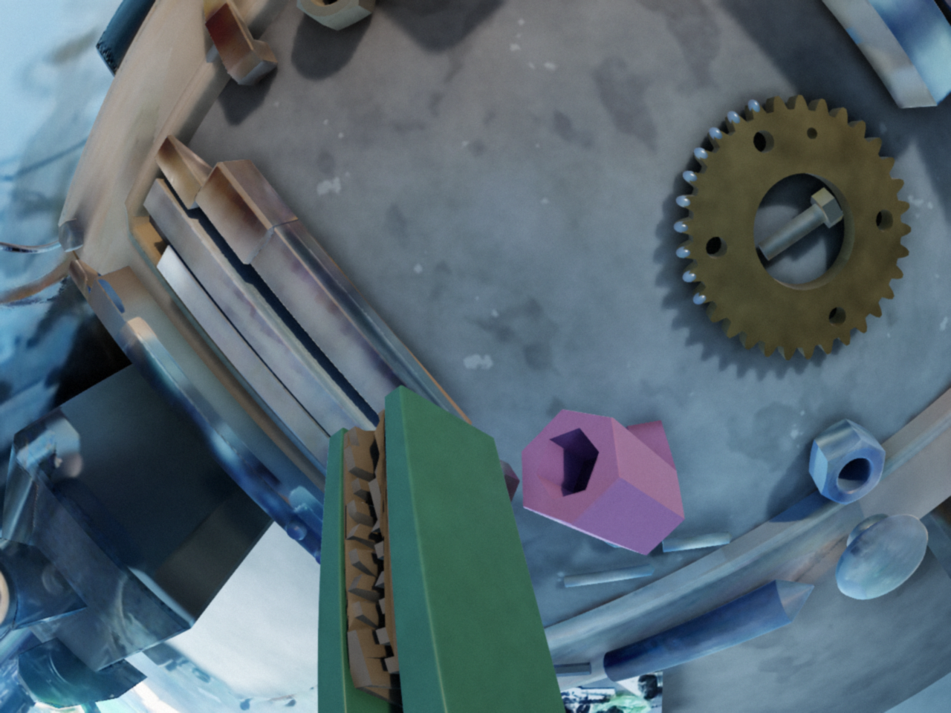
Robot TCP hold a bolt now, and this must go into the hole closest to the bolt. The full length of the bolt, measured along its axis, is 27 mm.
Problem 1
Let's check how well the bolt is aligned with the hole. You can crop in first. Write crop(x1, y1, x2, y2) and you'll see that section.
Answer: crop(360, 360, 610, 610)
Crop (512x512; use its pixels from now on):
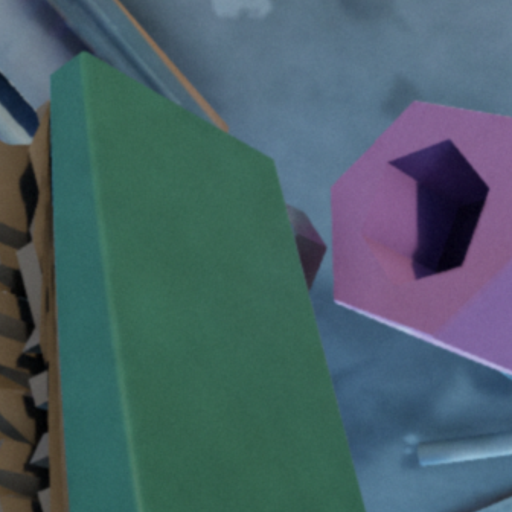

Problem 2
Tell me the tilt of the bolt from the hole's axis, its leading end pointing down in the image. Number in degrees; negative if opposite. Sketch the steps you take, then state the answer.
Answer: Leading end at [284, 260]
10 mm back along its center line: [221, 232]
If it were straight, that would be at [221, 230]
The difference has a component of 1.1 px down in the image
At about 10.0 px/mm, that's 1.1 / 10.0 = 0.1 mm
Its tail end leans asin(0.1 / 10) = 1° that way, so its leading end points up in the image
=> -1

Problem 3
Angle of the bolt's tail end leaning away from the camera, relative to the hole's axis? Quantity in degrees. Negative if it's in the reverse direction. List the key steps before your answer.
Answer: Leading end at [284, 260]
10 mm back along its center line: [221, 232]
If it were straight, that would be at [221, 230]
The difference has a component of 1.4 px closer to the camera
At about 6.77 px/mm, that's 1.4 / 6.77 = 0.2 mm
Its tail end leans asin(0.2 / 10) = 1° that way, so its leading end points farther from the camera
=> -1

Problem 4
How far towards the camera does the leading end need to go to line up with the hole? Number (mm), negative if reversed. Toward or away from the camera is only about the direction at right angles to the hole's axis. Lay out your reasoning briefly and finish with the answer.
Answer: Leading end at [284, 260], hole at [422, 211]
Gap along the axis ≈ 9.1 mm
Pushed straight in, it lands at [335, 284]
Its miss has a component of 42.7 px farther from the camera
Scale that way ≈ 6.94 px/mm
Offset = 42.7 / 6.94 = 6.2 mm
=> 6.2

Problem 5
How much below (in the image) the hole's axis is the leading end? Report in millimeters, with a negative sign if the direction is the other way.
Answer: 11.6

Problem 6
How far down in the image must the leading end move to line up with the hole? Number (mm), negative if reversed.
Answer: -11.6
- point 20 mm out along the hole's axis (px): [310, 143]
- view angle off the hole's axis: 38°
